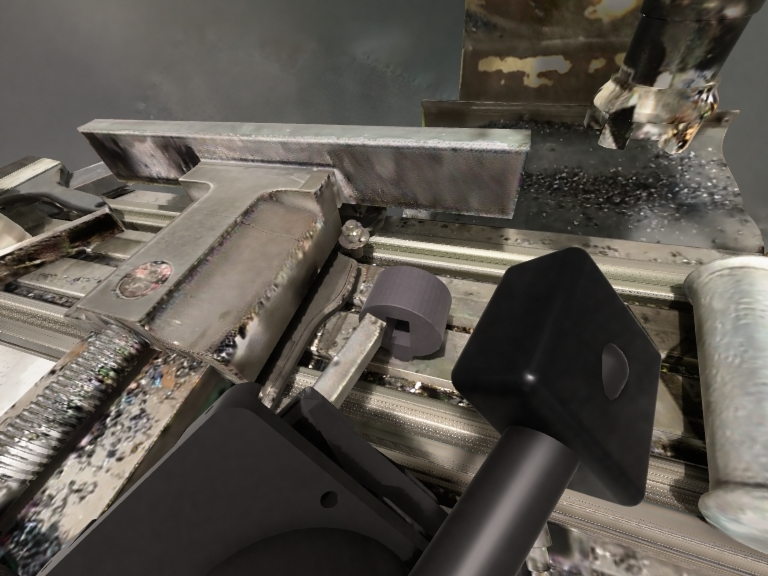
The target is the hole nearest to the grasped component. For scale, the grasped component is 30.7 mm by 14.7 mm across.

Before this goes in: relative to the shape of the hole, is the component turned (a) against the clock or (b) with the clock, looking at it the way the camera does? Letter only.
b
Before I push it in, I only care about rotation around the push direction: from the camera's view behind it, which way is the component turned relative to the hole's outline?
Clockwise
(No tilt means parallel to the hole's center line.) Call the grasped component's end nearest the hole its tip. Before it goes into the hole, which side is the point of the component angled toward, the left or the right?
It's angled toward the right.
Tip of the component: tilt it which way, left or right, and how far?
11.1° to the left
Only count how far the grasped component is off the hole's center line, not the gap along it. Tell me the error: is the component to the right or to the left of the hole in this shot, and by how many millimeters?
To the left, 16.5 millimeters
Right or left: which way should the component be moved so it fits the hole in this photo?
right
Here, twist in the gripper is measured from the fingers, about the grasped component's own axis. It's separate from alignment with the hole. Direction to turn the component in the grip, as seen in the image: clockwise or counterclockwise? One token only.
clockwise
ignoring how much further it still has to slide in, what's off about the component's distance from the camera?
it's too close
